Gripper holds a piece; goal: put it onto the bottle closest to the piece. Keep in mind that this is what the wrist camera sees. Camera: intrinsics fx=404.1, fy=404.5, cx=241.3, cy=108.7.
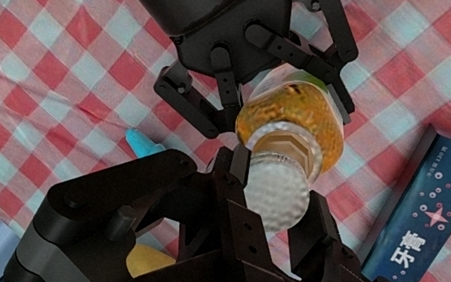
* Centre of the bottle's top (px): [280, 167]
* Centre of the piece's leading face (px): [269, 185]
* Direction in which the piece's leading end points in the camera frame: [0.05, -0.27, 0.96]
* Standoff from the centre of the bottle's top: 17.3 mm
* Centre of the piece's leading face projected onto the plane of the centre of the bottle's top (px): [273, 170]
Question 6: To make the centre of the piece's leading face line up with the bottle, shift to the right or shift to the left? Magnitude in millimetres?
Right, 2.9 mm
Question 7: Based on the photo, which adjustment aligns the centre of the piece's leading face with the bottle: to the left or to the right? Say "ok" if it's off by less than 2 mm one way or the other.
Right
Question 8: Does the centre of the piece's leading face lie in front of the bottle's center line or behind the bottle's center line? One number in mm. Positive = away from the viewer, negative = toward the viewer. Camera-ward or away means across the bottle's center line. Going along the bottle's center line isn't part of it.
2.4
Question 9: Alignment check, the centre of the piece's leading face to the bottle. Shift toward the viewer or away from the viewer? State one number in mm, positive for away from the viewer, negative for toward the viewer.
-2.4
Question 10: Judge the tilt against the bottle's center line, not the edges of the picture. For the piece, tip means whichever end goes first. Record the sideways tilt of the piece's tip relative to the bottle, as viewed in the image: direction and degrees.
Left, 8°
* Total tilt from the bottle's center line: 8°
